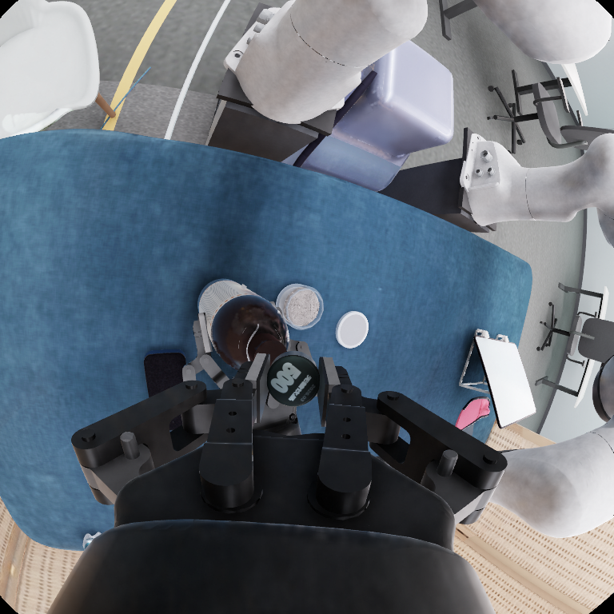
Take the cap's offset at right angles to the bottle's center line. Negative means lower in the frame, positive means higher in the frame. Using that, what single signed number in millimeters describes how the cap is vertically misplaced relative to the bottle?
+3 mm

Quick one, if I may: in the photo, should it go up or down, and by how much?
Down, 3 mm

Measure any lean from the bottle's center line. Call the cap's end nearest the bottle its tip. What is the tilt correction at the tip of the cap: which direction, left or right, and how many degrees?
Left, 24°

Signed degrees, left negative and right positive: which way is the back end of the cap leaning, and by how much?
-24°

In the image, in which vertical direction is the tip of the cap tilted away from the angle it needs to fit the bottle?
Down

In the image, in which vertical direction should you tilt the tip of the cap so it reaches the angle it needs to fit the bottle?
Up
